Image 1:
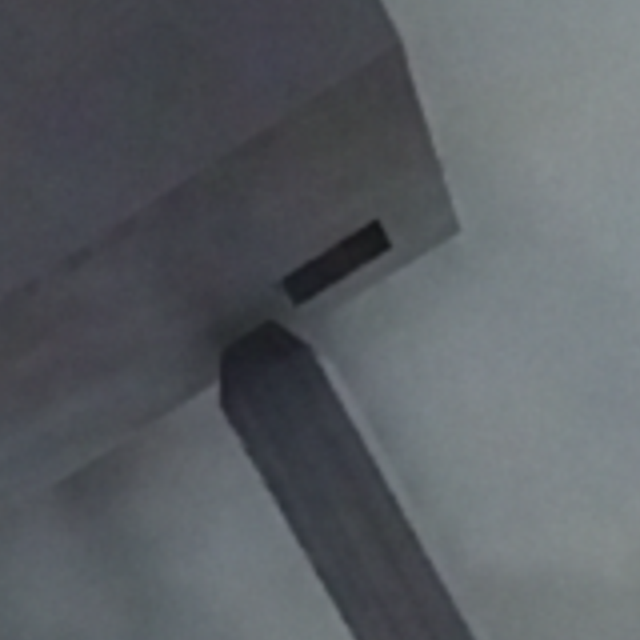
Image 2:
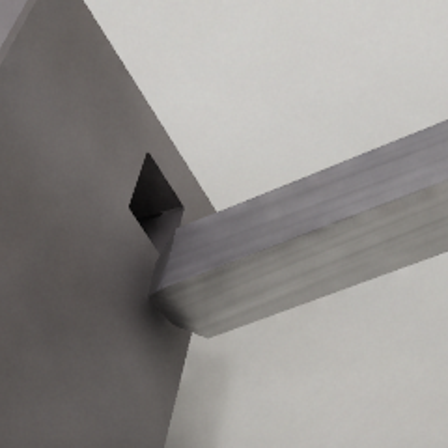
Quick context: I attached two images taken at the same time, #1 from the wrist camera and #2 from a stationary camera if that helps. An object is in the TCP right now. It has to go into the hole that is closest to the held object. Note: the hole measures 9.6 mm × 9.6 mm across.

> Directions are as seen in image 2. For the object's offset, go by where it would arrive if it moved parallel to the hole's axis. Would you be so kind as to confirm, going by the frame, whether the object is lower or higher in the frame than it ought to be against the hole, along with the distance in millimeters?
Lower, 9.5 mm
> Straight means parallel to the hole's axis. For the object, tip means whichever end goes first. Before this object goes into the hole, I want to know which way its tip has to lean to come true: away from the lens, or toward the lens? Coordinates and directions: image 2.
Toward the lens
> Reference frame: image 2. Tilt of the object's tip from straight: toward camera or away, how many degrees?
Away, 3°
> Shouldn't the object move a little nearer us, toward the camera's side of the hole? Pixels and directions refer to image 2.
No
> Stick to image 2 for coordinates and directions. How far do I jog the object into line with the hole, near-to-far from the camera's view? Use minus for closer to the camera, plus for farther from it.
+4.0 mm
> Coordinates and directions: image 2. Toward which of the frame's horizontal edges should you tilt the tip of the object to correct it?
Toward the top edge
